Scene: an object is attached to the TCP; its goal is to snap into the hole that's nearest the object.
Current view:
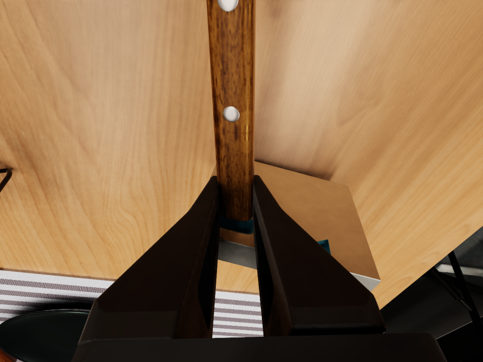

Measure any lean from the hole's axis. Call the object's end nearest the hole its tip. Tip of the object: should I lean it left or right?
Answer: Left.
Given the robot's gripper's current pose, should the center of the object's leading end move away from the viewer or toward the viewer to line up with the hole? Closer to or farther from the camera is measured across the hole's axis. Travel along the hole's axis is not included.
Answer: toward
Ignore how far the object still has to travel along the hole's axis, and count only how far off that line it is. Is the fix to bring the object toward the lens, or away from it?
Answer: Toward the lens, 1.7 mm.
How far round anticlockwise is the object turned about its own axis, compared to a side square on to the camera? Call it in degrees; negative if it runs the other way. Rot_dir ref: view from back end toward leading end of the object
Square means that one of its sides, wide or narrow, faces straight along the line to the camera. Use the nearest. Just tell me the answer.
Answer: -13
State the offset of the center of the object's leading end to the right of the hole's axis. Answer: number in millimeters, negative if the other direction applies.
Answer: -0.5
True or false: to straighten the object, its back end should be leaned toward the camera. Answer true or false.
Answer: false
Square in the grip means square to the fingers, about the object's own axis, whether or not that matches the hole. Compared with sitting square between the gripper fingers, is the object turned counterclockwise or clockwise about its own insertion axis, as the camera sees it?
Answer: Clockwise
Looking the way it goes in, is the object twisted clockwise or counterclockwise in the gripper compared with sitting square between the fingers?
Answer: It's twisted clockwise in the gripper.
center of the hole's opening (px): (235, 222)
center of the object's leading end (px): (236, 216)
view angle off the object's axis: 44°
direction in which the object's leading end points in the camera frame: [0.01, 0.78, 0.62]
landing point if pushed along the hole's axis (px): (235, 219)
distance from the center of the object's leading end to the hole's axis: 1.8 mm
